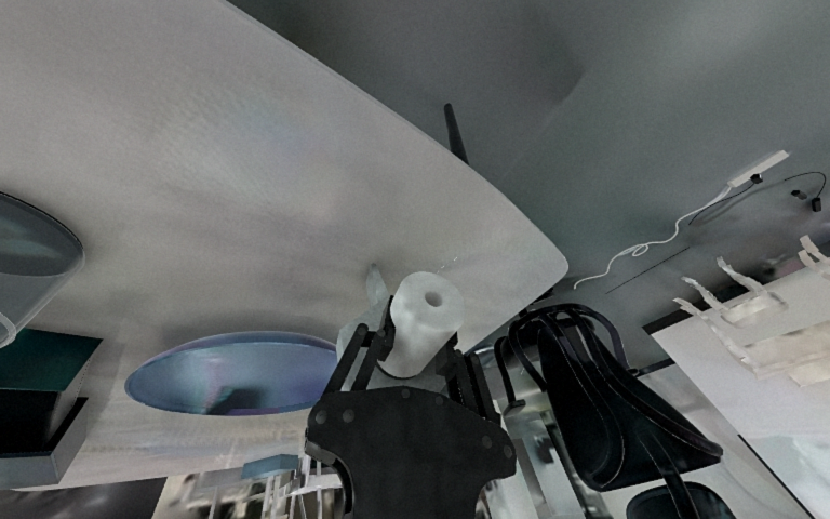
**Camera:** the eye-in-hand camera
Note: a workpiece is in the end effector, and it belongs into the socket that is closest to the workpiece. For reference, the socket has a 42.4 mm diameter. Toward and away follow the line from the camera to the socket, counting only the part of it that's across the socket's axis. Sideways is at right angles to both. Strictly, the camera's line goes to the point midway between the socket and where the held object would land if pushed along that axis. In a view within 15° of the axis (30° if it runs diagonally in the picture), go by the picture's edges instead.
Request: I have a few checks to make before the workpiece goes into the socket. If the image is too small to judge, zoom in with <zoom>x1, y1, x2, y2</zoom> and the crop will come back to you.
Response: <zoom>310, 240, 490, 420</zoom>
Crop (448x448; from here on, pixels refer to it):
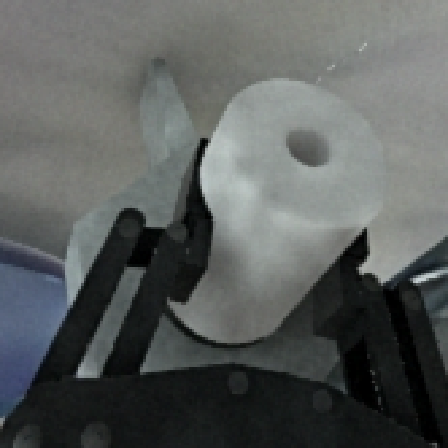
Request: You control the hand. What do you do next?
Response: It's lined up and straight, so push it straight in.
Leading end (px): x=226, y=271
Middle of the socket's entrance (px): x=224, y=271
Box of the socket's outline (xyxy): [150, 206, 293, 349]
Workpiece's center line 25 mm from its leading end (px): x=255, y=227
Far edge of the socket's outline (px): x=256, y=218
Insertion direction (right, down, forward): [-0.31, 0.69, 0.65]
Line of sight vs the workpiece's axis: 31°
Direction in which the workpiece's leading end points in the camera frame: [-0.34, 0.69, 0.64]
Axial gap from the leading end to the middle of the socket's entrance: 1 mm
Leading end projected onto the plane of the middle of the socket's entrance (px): x=225, y=273
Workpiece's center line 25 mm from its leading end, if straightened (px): x=253, y=228
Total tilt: 2°
